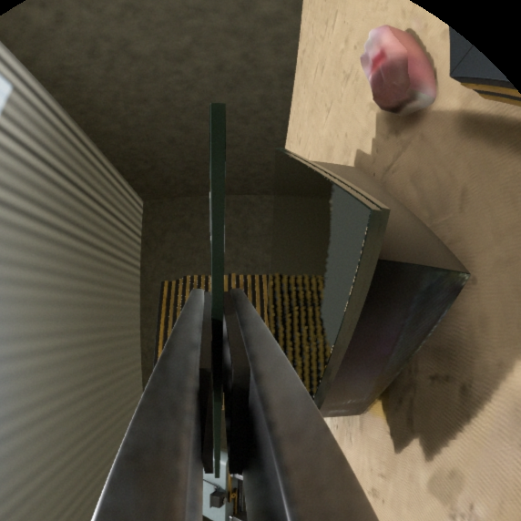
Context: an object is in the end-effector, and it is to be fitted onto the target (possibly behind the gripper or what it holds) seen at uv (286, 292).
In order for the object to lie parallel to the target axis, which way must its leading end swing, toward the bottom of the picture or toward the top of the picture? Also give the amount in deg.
0 deg

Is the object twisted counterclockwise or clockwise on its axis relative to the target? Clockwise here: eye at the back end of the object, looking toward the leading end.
Counterclockwise

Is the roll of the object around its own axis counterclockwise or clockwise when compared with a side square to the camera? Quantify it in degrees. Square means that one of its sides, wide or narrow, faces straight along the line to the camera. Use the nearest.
28 deg clockwise

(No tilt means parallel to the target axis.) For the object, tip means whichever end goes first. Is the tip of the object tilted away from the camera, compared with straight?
Yes

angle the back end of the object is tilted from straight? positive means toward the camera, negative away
+5°

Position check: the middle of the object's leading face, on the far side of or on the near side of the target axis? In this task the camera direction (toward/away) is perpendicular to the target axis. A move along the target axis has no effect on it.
Near side
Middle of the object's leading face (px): (216, 278)
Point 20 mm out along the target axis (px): (254, 291)
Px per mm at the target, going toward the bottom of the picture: 1.6
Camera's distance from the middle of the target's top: 17.0 cm
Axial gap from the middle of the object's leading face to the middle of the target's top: 42.2 mm
